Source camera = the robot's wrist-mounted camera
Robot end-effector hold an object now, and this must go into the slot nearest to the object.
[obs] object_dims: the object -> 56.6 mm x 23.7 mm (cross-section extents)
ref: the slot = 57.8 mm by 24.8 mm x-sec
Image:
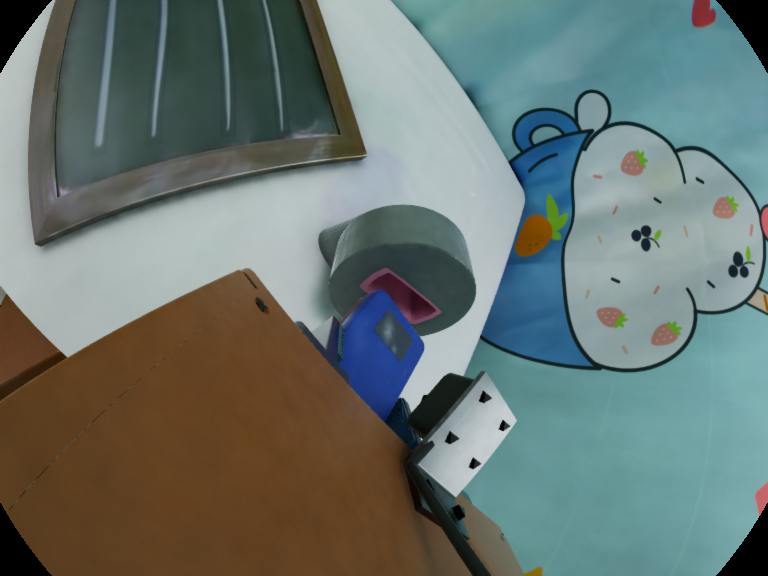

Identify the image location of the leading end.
[395, 319]
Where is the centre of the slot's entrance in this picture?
[402, 299]
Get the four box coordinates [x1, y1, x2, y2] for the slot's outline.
[367, 273, 434, 320]
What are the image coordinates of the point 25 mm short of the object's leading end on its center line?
[378, 343]
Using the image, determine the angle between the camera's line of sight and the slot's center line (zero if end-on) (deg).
51
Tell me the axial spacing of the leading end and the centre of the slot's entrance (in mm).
18
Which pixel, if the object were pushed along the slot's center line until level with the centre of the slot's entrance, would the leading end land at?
[395, 299]
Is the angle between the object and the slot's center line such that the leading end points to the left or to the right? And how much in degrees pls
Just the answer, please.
24° right
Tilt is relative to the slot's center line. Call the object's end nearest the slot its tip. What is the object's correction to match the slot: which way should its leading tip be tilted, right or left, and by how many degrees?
Left, 24 degrees
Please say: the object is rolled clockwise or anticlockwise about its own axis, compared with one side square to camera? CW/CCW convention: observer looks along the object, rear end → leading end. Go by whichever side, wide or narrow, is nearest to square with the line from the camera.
Clockwise
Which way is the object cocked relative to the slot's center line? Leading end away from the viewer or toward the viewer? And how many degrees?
12° away
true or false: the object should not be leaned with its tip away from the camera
true
